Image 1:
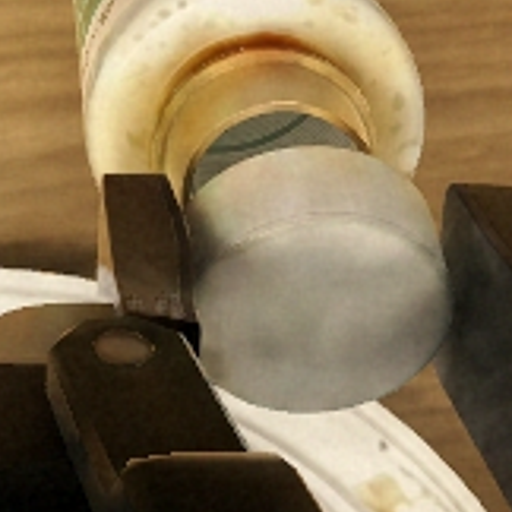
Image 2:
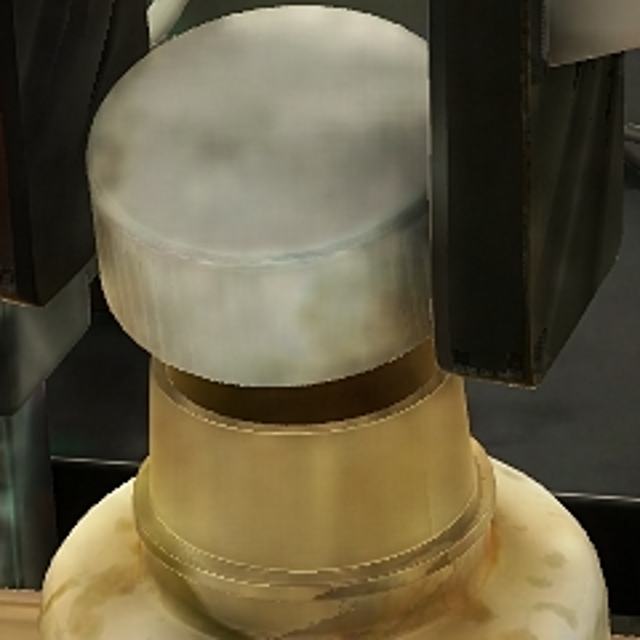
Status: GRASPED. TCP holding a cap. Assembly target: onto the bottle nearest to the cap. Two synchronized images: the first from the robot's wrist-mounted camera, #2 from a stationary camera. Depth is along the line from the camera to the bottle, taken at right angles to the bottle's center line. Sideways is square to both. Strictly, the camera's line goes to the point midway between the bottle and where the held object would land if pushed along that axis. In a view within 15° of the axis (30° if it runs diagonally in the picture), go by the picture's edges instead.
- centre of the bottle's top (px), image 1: (281, 196)
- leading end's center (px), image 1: (299, 247)
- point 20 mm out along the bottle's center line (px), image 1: (312, 278)
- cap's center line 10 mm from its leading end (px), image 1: (317, 313)
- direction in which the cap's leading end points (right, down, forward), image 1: [0.00, -0.50, 0.87]
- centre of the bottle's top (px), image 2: (303, 350)
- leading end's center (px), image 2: (295, 250)
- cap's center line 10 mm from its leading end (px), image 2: (277, 145)
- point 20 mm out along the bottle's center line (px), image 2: (286, 103)
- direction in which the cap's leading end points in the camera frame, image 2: [0.18, 0.76, 0.62]
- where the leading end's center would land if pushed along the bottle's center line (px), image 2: (303, 363)
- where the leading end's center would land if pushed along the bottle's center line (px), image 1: (286, 210)
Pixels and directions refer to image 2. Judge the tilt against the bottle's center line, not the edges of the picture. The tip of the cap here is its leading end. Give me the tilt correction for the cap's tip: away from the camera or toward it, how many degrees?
Toward the camera, 15°
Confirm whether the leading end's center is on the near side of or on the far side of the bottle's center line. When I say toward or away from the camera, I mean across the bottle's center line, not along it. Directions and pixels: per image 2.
near side
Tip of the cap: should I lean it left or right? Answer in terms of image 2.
Left.
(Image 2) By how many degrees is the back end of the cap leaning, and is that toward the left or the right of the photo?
4°, toward the left.
